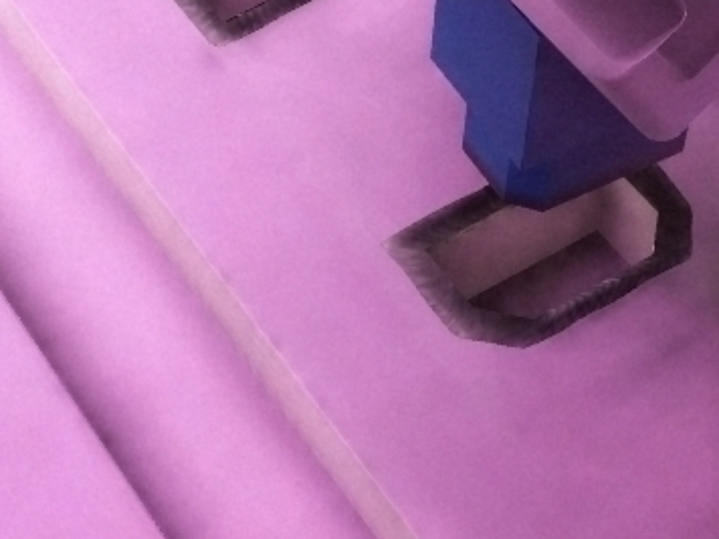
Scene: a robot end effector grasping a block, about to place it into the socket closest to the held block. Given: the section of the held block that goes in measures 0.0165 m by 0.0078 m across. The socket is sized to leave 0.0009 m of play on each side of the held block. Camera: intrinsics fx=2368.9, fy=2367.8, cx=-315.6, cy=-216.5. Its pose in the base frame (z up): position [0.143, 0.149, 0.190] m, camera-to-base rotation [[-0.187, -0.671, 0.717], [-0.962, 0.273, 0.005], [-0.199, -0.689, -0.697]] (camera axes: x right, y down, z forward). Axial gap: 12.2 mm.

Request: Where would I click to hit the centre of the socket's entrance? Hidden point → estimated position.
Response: (554, 243)
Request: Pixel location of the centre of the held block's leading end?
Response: (582, 144)
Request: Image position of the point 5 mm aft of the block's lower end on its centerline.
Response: (588, 106)
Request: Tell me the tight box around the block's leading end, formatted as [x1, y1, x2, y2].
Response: [467, 70, 688, 212]
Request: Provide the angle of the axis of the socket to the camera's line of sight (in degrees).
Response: 33 degrees
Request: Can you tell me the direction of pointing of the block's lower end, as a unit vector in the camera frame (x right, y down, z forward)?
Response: [0.16, 0.70, 0.70]
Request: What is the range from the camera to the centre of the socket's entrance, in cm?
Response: 21.0 cm
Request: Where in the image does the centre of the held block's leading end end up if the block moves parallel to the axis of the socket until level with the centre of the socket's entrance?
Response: (572, 230)
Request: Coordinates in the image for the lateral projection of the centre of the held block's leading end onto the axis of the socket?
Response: (562, 157)
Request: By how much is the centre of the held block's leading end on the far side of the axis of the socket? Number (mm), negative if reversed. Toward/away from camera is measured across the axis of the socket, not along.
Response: 1.5
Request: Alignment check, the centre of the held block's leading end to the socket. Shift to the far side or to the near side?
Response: Near side
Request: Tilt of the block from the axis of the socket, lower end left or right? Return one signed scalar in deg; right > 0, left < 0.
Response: -2
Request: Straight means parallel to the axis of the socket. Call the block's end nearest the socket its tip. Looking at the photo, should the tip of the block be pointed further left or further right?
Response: It should be pointed further right.
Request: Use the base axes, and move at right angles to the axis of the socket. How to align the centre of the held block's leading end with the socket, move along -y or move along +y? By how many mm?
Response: +y, 1.9 mm
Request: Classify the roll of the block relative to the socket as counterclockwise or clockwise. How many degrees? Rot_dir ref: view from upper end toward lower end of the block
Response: Clockwise, 4 degrees
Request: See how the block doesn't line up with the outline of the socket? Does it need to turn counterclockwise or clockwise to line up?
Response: counterclockwise
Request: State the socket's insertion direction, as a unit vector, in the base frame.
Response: [0.00, 0.00, -1.00]
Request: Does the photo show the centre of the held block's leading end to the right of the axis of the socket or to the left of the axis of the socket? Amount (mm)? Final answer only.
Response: Right, 1.3 mm
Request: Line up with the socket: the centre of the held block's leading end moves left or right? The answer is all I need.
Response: Left
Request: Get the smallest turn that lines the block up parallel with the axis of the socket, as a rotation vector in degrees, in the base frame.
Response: [-2, 0, 0]
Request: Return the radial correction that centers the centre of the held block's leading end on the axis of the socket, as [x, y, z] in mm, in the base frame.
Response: [-0.6, 1.9, 0.0]
